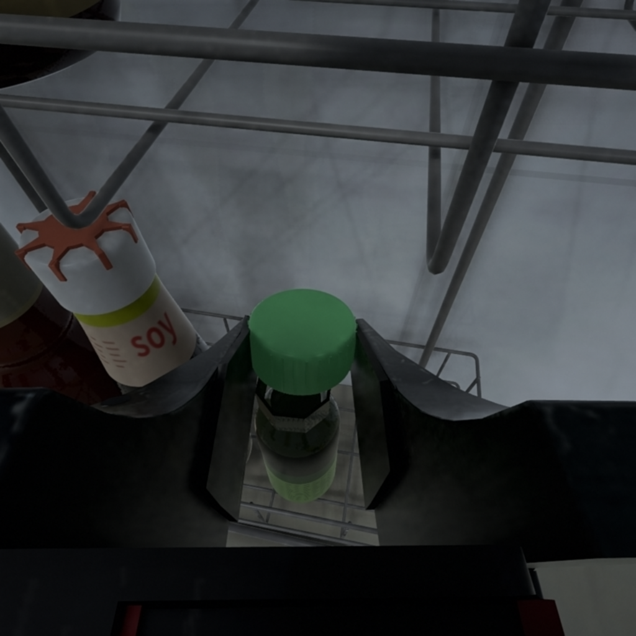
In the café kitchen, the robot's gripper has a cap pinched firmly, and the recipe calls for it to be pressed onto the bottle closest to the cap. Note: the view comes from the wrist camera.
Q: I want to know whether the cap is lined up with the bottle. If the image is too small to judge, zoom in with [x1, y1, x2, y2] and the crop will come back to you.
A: [210, 280, 380, 450]
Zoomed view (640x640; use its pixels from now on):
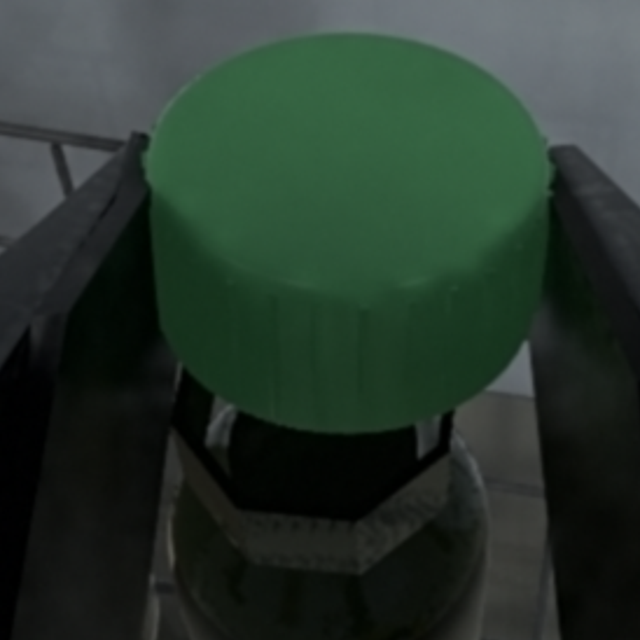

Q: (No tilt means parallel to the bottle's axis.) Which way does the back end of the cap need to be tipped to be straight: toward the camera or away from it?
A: The back end needs to be tipped toward the camera.

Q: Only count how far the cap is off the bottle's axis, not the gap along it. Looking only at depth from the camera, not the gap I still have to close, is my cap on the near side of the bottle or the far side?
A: It's on the far side.

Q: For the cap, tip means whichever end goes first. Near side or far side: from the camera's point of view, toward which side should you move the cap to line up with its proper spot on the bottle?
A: Near side

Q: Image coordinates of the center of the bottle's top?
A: [319, 383]

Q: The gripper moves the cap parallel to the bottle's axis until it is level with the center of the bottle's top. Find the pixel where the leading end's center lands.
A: [352, 365]

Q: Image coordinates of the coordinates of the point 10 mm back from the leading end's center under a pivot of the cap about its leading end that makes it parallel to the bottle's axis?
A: [343, 228]

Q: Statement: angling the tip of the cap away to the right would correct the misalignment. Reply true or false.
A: true

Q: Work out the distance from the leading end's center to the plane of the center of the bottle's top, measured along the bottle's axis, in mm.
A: 16

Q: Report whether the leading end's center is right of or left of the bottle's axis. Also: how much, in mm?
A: 4 mm right

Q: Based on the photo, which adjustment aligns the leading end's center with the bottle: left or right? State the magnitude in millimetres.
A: 4 mm left

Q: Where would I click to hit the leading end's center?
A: [347, 285]
